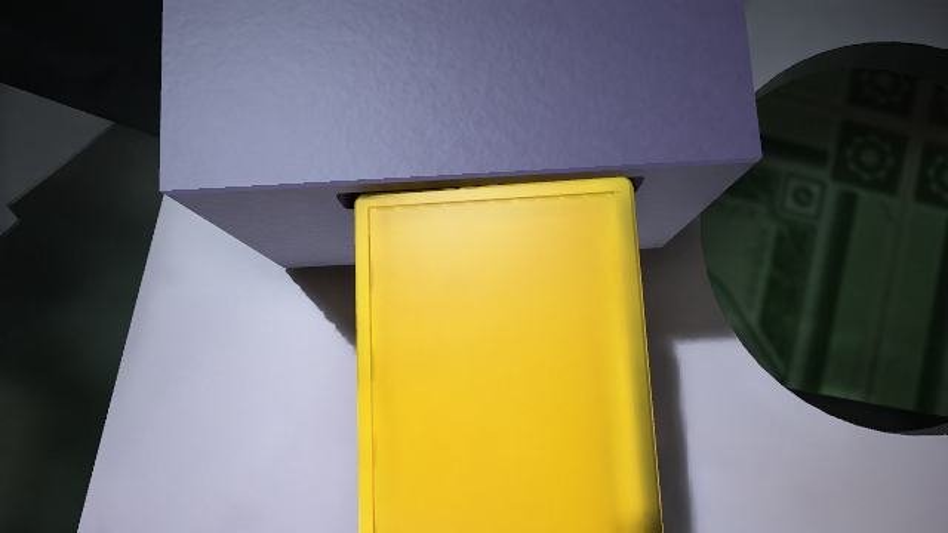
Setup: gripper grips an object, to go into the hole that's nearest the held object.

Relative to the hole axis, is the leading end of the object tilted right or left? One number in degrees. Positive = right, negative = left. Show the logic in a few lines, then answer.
Leading end at (490, 185)
30 mm back along its center line: (500, 404)
If it were straight, that would be at (502, 404)
The difference has a component of 2.5 px left
At about 7.56 px/mm, that's 2.5 / 7.56 = 0.3 mm
Its back end leans asin(0.3 / 30) = 1° that way, so its leading end points right
So: 1
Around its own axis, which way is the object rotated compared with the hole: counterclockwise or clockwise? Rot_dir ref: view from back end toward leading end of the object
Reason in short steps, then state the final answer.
Across its leading end, its midline runs from (356, 196) to (631, 174)
Matched to the hole, that would run from (352, 192) to (629, 179)
So it's rolled about 7° counterclockwise
So: counterclockwise
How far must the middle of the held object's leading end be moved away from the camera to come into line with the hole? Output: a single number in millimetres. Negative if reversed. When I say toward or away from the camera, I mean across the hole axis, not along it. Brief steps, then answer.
Leading end at (490, 185), hole at (489, 193)
Gap along the axis ≈ 0.3 mm
Pushed straight in, it lands at (490, 183)
Its miss has a component of 9.6 px towards the camera
Scale that way ≈ 1.88 px/mm
Offset = 9.6 / 1.88 = 5.1 mm
So: 5.1
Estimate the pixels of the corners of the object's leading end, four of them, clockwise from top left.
(352, 192), (631, 170), (630, 178), (361, 200)
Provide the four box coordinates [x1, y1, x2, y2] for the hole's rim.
[333, 176, 647, 209]
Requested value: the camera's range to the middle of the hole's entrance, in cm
11.3 cm
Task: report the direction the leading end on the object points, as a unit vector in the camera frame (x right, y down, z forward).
[-0.04, -0.98, 0.18]
